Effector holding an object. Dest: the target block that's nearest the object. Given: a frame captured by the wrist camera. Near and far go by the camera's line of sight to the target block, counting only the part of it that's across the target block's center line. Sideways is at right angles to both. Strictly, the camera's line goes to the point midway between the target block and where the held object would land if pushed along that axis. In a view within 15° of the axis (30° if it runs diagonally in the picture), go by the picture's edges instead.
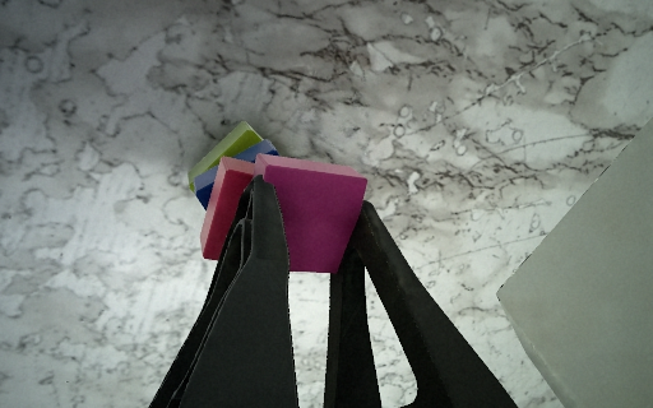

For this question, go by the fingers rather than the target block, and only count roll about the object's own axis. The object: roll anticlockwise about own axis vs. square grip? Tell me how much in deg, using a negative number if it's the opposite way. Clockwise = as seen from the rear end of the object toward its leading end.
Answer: 7
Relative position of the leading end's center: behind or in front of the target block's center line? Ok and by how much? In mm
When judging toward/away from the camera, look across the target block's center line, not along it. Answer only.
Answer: 0.7 mm in front
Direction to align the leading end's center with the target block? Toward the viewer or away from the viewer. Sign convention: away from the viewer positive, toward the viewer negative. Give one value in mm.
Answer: 0.7
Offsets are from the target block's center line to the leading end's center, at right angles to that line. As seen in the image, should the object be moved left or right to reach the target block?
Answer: Left
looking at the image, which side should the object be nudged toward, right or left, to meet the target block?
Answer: left
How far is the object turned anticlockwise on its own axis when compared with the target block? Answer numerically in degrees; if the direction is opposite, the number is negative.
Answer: 6
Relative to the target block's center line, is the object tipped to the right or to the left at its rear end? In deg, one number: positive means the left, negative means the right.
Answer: -2
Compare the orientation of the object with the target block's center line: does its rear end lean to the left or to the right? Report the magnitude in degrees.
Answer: 2° right
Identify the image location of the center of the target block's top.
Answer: x=263, y=225
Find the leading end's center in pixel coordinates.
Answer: x=295, y=207
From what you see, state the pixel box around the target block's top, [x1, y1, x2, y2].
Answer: [201, 168, 323, 274]
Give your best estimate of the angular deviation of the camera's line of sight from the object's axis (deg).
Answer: 24
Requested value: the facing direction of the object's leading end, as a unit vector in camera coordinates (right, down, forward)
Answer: [-0.32, -0.32, 0.89]
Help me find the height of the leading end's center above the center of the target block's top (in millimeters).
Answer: 1.3
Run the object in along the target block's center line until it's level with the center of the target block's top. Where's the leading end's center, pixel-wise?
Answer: x=294, y=205
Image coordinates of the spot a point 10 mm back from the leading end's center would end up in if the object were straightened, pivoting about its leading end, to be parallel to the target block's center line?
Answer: x=304, y=219
